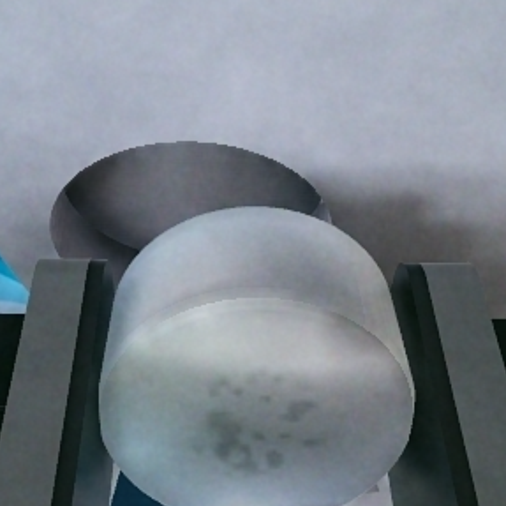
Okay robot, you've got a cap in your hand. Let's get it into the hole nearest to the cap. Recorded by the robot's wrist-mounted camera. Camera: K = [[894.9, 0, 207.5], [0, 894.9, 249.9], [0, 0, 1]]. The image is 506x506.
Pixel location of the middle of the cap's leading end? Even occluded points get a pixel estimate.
(251, 325)
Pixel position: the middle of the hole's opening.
(191, 239)
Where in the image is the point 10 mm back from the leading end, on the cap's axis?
(254, 389)
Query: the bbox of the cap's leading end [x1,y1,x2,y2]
[111, 205, 392, 426]
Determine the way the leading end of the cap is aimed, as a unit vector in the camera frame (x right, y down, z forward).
[0.02, -0.55, 0.83]
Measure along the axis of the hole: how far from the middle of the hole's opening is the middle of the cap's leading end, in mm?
12 mm
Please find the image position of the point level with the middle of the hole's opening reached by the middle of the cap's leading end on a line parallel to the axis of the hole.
(250, 239)
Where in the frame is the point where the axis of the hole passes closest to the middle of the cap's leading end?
(187, 325)
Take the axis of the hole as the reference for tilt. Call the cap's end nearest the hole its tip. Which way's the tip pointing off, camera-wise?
Away from the camera.
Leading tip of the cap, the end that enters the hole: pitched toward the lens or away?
Away
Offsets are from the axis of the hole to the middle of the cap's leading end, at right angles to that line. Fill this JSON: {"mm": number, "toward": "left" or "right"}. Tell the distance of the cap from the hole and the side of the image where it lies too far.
{"mm": 7, "toward": "right"}
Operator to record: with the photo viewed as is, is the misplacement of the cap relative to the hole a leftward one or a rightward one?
Rightward
